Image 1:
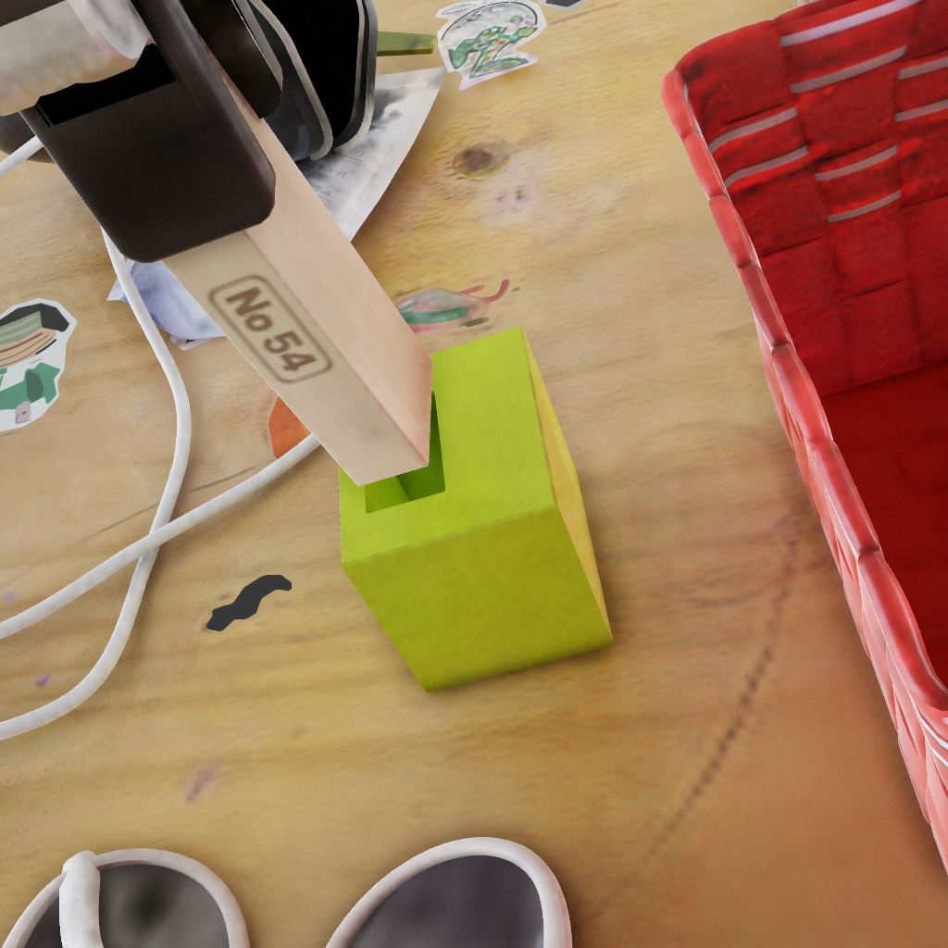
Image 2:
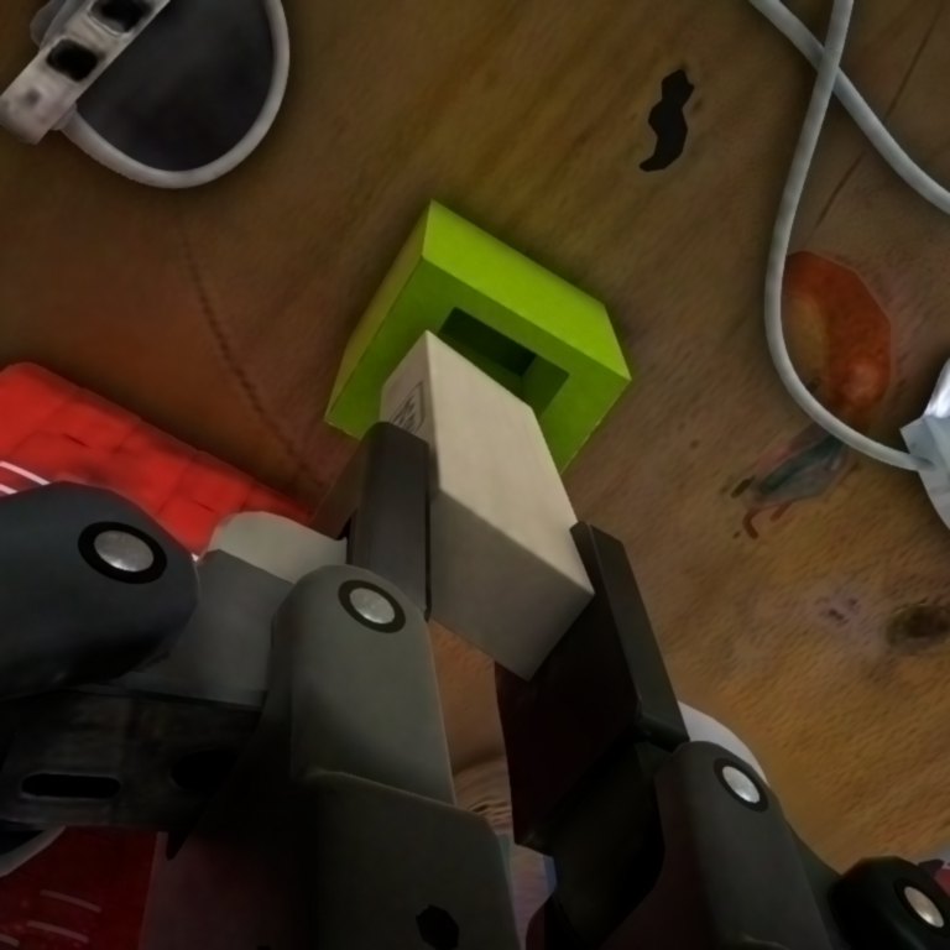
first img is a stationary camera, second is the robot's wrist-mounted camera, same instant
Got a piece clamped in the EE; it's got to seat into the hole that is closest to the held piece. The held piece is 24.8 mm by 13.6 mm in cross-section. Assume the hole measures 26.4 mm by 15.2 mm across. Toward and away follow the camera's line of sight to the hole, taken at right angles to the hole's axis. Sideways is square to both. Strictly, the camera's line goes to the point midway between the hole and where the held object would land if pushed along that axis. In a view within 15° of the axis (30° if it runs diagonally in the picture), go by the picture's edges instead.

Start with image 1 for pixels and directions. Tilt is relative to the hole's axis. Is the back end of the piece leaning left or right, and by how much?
Left, 7.8°
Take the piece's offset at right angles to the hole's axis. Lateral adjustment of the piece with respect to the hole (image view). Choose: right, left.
Left
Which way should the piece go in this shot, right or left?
It should go left.
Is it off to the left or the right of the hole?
right
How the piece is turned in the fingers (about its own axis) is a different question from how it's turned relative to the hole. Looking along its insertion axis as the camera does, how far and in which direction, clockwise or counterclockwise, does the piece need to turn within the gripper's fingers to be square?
It needs to turn 7.1° counterclockwise in the fingers.
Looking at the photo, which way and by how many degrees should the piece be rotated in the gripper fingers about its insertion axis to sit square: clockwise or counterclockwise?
counterclockwise, 7.1°
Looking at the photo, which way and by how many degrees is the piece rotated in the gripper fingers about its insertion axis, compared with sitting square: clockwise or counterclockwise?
clockwise, 7.1°
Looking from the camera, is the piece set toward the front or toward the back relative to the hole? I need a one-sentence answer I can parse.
It is set toward the front.
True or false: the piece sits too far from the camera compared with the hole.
False
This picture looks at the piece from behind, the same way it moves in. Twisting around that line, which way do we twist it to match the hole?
Counterclockwise.
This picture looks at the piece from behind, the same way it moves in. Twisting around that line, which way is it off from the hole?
Clockwise.
